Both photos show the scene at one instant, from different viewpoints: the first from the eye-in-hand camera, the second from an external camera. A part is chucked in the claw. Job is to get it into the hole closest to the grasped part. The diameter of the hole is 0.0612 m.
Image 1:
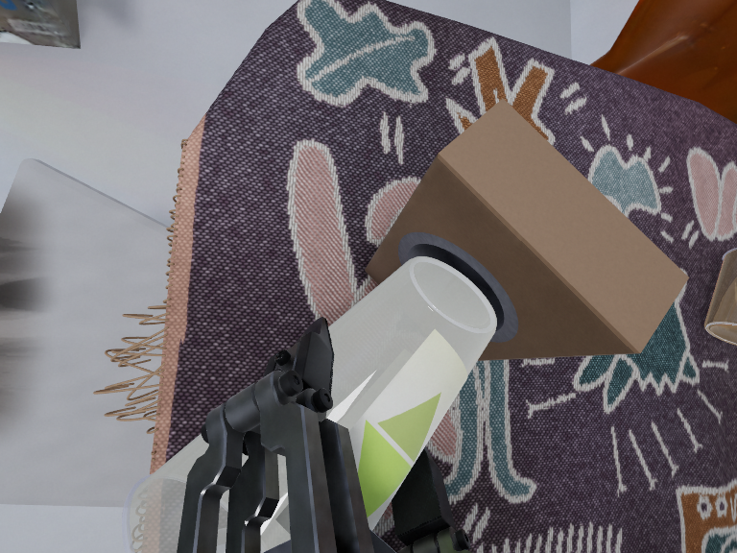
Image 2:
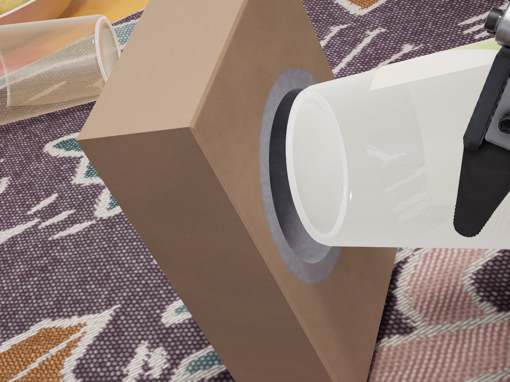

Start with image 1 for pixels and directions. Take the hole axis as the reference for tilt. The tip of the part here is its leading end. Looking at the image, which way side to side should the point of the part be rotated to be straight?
Right
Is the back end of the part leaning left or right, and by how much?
Right, 3.0°
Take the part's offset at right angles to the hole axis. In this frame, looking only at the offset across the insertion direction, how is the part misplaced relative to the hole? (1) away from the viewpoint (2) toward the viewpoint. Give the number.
2
